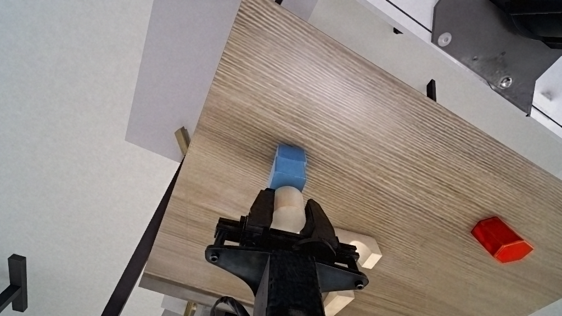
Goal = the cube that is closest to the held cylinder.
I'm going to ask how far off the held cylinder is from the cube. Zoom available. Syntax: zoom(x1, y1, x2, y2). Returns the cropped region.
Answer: zoom(230, 150, 330, 250)
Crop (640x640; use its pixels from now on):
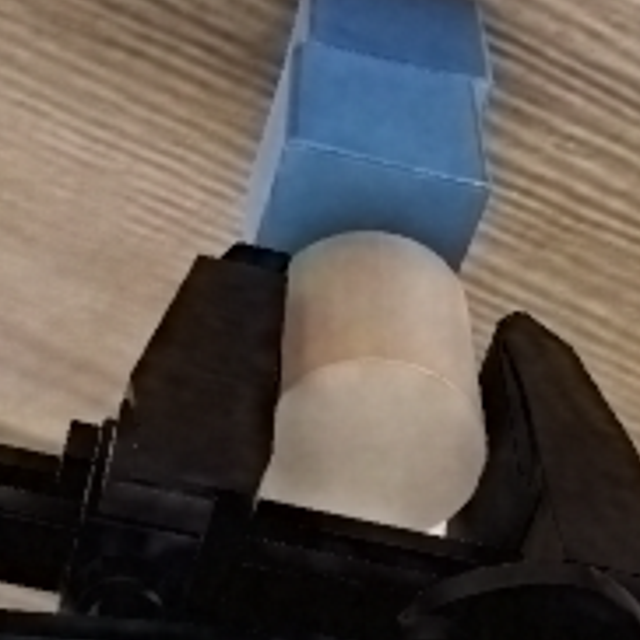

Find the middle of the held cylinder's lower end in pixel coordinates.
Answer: (365, 315)

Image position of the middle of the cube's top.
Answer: (362, 246)

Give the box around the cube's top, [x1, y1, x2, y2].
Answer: [234, 138, 496, 345]

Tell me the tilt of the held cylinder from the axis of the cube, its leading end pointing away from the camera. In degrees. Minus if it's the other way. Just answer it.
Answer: 4

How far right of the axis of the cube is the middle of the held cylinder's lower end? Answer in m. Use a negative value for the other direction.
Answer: 0.0002

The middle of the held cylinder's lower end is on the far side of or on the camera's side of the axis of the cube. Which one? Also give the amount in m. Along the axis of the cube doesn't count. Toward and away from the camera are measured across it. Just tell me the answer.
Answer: far side, 0.0109 m

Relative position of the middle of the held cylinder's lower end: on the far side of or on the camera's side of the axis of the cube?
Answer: far side
